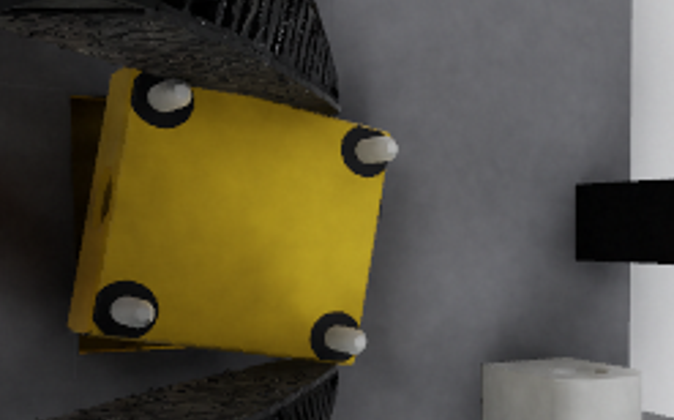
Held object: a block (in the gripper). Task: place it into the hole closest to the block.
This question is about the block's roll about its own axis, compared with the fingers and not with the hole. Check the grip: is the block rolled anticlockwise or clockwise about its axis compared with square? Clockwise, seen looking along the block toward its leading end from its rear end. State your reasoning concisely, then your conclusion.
Across its leading end, its midline runs from x=202, y=342 to x=241, y=109
Square in the fingers, that would run from x=221, y=343 to x=222, y=106
So it's rolled about 9° clockwise
Answer: clockwise
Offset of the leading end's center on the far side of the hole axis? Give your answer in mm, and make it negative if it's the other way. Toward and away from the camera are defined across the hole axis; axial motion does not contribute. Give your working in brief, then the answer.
Leading end at x=222, y=225, hole at x=213, y=227
Gap along the axis ≈ 3.5 mm
Pushed straight in, it lands at x=216, y=225
Its miss has a component of 3.3 px further from the camera
Scale that way ≈ 5.45 px/mm
Offset = 3.3 / 5.45 = 0.6 mm
Answer: 0.6
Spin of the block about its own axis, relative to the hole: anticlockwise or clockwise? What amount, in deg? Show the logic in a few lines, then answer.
Across its leading end, its midline runs from x=202, y=342 to x=241, y=109
Matched to the hole, that would run from x=225, y=343 to x=218, y=105
So it's rolled about 11° clockwise
Answer: clockwise, 11°
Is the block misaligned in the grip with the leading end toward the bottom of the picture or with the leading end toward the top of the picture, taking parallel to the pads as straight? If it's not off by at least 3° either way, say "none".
none
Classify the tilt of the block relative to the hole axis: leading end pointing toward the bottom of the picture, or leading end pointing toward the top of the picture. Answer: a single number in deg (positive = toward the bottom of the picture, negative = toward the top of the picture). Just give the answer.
0
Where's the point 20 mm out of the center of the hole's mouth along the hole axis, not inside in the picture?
x=245, y=227
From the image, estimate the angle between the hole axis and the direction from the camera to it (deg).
15°
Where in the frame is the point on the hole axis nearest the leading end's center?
x=218, y=227
